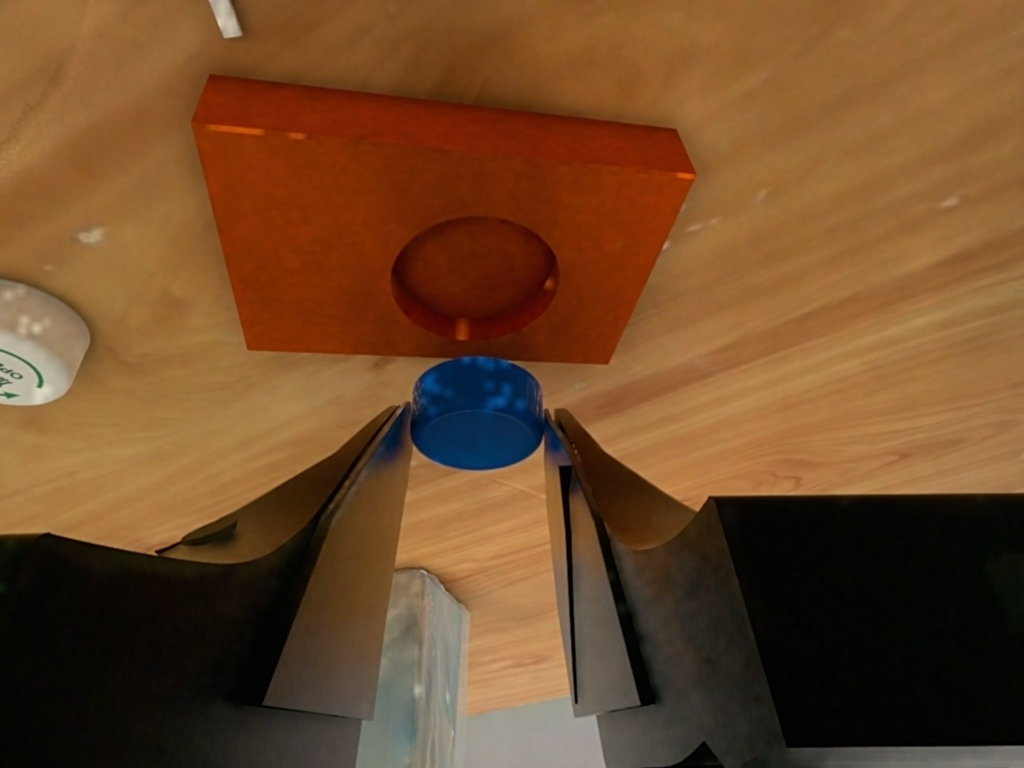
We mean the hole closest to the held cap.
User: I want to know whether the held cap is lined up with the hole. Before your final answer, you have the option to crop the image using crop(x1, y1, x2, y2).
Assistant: crop(290, 110, 640, 460)
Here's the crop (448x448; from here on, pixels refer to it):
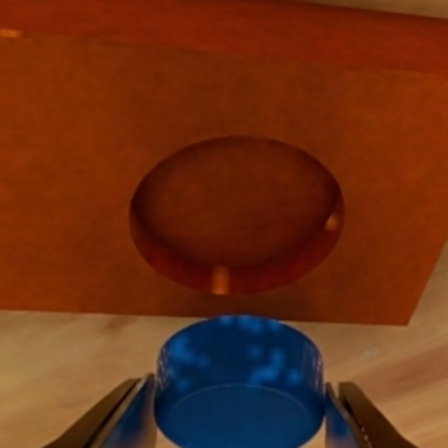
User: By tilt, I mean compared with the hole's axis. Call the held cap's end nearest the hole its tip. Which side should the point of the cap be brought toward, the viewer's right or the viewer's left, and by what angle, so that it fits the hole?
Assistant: The viewer's left, 4.0°
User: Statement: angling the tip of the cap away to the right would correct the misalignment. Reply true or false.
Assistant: false
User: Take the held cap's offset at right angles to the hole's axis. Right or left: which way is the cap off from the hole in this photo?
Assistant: It's off to the left.
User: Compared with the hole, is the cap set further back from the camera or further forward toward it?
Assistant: Further back
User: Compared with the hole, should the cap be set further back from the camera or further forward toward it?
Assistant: Further forward
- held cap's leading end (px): (240, 367)
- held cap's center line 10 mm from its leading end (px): (239, 414)
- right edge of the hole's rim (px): (345, 216)
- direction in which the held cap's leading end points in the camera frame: [-0.02, -0.80, 0.60]
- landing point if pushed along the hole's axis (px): (236, 314)
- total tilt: 4.0°
